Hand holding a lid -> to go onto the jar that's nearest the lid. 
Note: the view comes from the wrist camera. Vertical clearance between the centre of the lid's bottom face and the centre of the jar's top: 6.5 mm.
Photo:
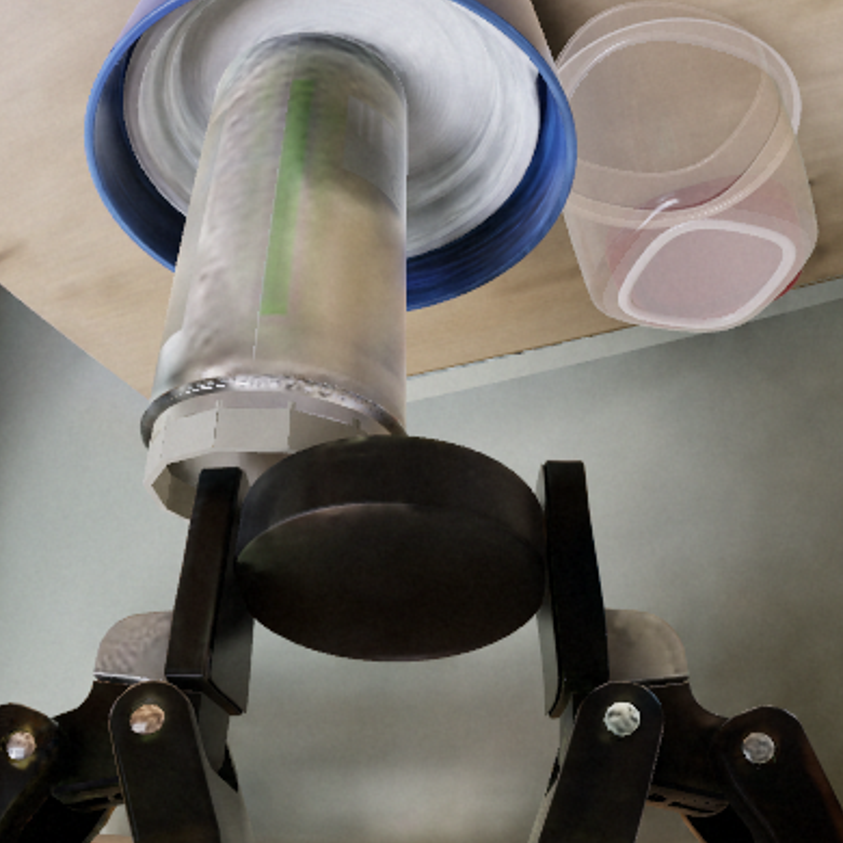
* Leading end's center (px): [392, 533]
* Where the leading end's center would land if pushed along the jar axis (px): [392, 497]
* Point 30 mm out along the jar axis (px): [256, 671]
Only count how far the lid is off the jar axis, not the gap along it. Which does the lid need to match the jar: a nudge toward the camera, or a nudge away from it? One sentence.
It needs a nudge away from the camera.
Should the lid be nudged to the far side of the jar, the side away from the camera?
Yes
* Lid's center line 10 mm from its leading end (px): [391, 584]
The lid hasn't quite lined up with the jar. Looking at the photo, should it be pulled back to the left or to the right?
It should be pulled back to the left.
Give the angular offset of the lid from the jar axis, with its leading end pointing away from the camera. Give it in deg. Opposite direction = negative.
+14
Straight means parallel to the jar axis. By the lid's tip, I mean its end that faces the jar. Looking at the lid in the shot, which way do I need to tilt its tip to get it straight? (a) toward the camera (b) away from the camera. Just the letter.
a
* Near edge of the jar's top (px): [262, 447]
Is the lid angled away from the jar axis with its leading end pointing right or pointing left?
Right
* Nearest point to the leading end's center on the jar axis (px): [266, 536]
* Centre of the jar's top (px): [269, 501]
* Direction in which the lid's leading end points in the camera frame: [0.02, -0.65, 0.76]
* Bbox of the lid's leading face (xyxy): [240, 433, 543, 607]
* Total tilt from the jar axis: 15 degrees
